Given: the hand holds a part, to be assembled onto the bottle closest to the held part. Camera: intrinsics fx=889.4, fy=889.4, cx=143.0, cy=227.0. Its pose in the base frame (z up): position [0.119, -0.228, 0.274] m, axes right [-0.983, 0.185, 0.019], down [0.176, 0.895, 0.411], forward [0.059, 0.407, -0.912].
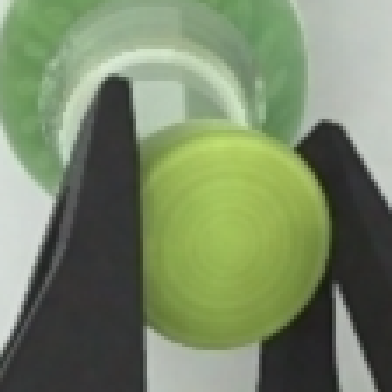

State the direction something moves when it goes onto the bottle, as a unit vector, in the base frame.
[0.00, 0.00, -1.00]
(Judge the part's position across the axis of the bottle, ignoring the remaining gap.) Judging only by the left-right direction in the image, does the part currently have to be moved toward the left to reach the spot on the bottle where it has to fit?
Yes
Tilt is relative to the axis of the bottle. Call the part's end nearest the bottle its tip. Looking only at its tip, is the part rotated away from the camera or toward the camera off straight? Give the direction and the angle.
Away from the camera, 10°
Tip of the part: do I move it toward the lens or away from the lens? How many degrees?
Toward the lens, 10°
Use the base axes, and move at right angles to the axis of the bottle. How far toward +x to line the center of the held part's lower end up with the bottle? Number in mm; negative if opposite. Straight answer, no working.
+5.2
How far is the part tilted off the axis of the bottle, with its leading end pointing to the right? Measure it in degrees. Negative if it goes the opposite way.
-13
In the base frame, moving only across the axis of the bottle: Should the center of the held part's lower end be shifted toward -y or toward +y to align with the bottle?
-y
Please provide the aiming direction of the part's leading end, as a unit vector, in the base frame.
[0.23, 0.16, -0.96]
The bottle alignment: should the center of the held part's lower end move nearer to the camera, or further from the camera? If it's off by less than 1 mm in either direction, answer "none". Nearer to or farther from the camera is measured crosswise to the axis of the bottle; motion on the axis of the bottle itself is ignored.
Nearer
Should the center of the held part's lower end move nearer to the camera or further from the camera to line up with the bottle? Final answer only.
Nearer
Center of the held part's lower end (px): [202, 226]
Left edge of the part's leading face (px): [97, 247]
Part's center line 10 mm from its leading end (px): [223, 241]
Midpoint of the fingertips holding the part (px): [212, 118]
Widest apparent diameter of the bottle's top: 172 px
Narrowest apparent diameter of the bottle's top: 162 px
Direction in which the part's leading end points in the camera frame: [-0.21, -0.21, 0.95]
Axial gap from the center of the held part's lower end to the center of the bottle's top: 10.2 mm
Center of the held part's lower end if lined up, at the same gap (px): [157, 190]
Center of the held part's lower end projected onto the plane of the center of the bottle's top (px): [196, 198]
